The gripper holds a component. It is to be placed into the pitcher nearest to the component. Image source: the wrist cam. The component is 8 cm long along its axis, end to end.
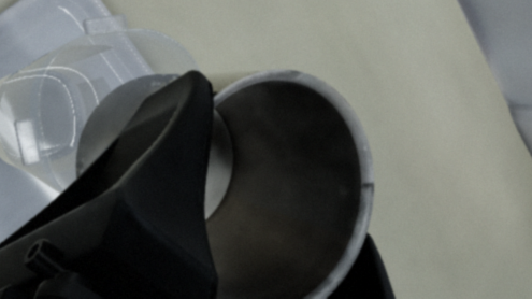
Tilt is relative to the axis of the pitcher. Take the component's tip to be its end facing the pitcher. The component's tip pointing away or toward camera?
away
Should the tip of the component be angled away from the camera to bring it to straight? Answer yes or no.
no
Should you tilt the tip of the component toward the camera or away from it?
toward
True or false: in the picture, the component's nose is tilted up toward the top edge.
True
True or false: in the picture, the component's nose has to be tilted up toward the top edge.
False
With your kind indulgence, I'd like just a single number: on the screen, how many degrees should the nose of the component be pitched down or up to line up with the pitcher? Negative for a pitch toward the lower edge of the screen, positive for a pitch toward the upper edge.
-3°
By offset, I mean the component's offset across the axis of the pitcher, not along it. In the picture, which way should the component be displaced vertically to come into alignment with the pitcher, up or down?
Up
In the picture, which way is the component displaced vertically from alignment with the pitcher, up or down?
Down
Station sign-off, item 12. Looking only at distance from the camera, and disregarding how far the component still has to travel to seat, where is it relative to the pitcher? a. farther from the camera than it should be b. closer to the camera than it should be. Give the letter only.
a
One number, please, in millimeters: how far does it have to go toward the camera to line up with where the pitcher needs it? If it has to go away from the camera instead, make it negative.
+9 mm
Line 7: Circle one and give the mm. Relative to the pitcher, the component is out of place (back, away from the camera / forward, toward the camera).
Back, away from the camera, 9 mm
